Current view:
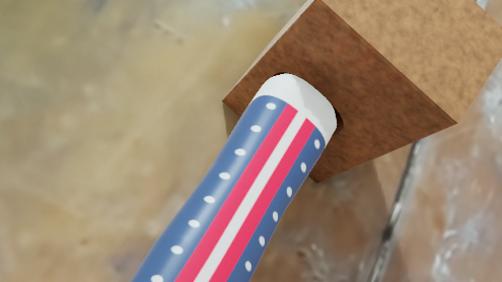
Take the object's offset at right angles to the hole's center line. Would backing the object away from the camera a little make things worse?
No
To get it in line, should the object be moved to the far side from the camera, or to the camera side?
To the far side from the camera, 18.6 mm.
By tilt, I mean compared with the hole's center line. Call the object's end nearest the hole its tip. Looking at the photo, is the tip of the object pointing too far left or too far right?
It's pointing too far left.
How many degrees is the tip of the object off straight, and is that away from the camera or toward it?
15°, away from the camera
